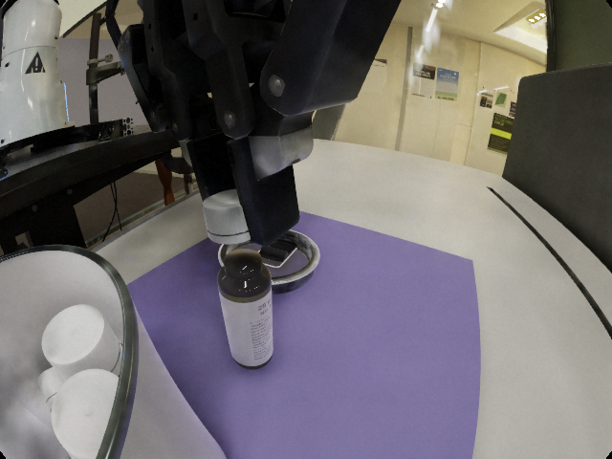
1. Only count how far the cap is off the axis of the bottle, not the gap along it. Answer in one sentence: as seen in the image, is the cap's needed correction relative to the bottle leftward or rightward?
Its needed correction is rightward.

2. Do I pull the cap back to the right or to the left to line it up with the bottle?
right

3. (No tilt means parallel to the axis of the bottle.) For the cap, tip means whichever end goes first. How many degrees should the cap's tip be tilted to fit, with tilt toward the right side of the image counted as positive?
-6°

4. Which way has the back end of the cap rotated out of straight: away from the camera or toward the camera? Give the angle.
Away from the camera, 2°

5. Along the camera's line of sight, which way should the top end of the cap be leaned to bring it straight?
Toward the camera

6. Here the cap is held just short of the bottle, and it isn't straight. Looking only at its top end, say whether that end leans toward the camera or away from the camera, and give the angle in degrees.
Away from the camera, 2°

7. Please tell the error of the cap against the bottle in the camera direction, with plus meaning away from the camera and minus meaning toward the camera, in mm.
-2.6 mm

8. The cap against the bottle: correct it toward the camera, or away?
away
